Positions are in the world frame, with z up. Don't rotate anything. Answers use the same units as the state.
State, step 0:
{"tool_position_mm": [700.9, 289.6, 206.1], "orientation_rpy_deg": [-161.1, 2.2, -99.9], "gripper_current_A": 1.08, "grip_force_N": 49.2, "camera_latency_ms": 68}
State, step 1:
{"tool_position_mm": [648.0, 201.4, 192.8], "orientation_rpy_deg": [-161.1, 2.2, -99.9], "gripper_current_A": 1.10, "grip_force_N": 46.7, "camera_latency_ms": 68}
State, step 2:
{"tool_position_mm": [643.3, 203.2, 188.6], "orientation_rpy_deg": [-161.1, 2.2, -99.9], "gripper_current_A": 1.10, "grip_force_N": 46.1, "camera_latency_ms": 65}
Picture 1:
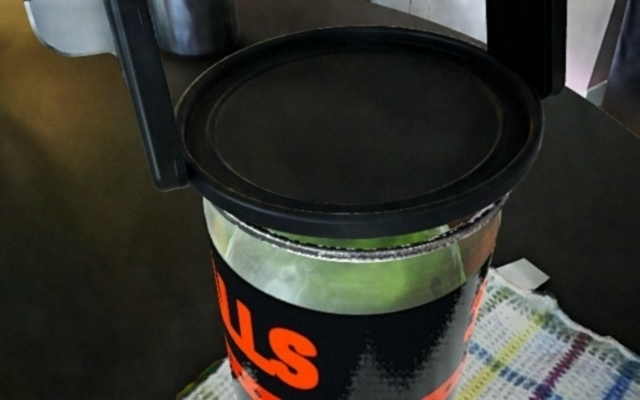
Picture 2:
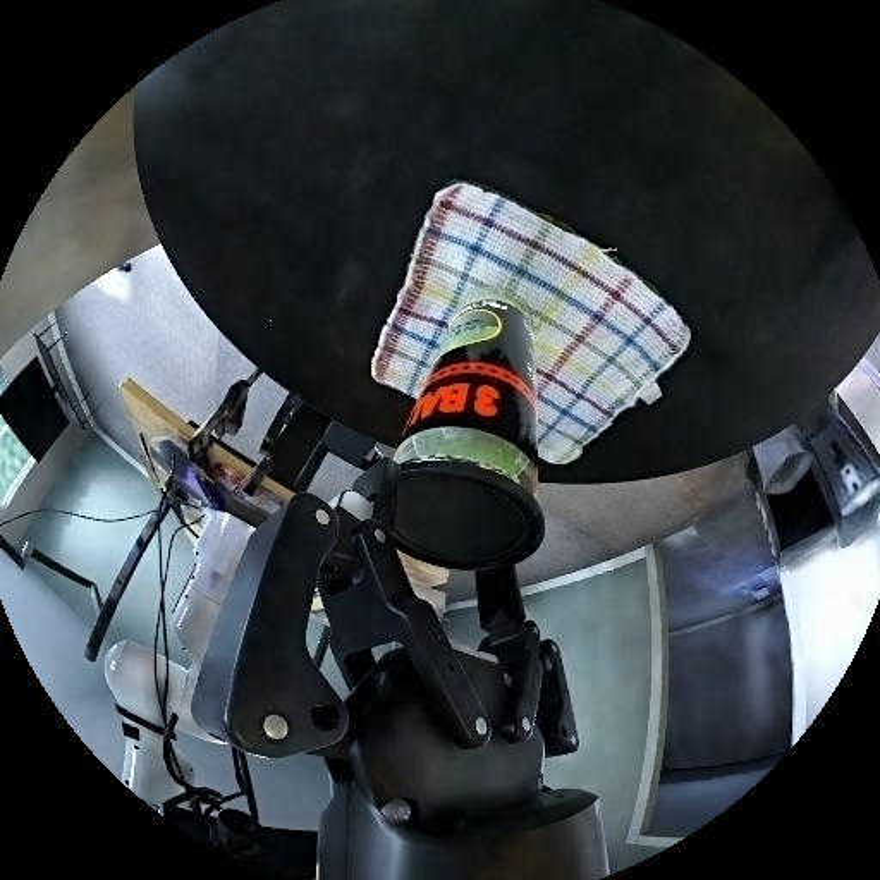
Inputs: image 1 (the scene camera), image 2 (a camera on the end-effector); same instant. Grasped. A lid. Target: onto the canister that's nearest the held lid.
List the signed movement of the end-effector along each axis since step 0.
[-57.6, -86.4, -17.5]

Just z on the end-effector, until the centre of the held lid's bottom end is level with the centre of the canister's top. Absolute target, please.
[643.3, 203.2, 183.8]
